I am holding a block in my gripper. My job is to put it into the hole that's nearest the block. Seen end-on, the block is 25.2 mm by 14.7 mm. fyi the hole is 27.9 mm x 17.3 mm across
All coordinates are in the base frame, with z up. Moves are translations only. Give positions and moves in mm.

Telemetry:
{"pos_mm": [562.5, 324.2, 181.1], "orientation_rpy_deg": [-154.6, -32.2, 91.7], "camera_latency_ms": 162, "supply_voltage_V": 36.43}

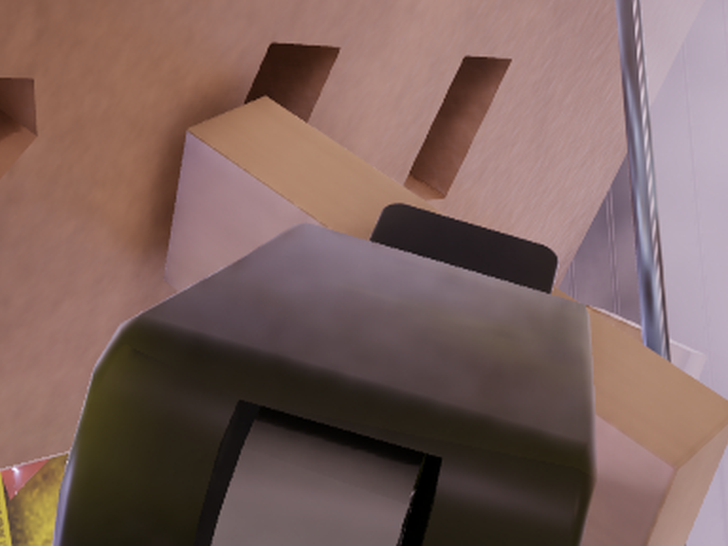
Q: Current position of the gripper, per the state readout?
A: [562.5, 324.2, 181.1]
